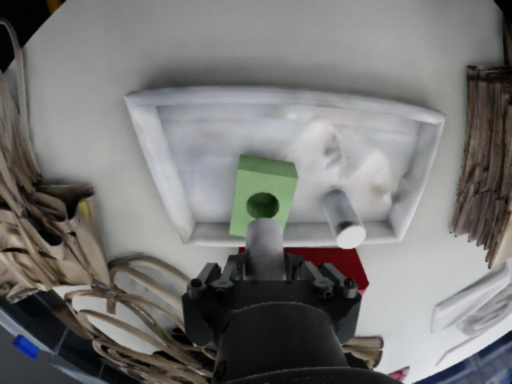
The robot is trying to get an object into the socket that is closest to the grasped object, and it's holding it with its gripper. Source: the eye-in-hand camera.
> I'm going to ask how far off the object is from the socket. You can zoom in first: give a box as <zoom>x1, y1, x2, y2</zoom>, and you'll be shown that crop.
<zoom>180, 150, 340, 310</zoom>
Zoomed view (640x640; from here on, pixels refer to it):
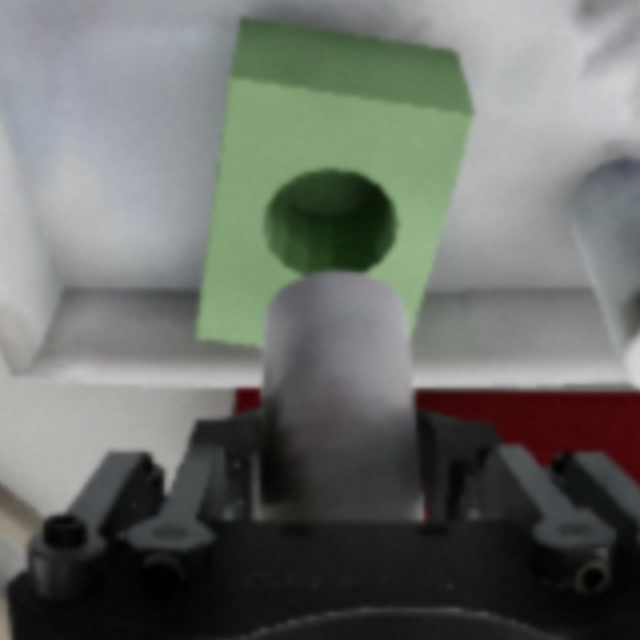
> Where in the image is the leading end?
(335, 312)
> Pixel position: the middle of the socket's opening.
(330, 226)
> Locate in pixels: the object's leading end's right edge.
(403, 310)
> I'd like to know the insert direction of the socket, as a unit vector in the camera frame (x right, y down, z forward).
[0.01, -0.52, 0.86]
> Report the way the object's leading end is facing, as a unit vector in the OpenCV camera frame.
[0.00, -0.65, 0.76]
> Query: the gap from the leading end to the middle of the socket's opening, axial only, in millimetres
34.8
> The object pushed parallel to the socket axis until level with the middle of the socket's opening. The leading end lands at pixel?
(333, 234)
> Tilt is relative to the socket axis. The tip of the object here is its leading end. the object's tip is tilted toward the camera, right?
yes
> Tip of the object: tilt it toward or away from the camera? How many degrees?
Away, 9°
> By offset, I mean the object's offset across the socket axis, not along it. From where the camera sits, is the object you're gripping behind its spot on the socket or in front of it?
Behind
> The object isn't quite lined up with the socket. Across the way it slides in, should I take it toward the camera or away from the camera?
toward
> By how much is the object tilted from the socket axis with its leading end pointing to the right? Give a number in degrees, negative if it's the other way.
0
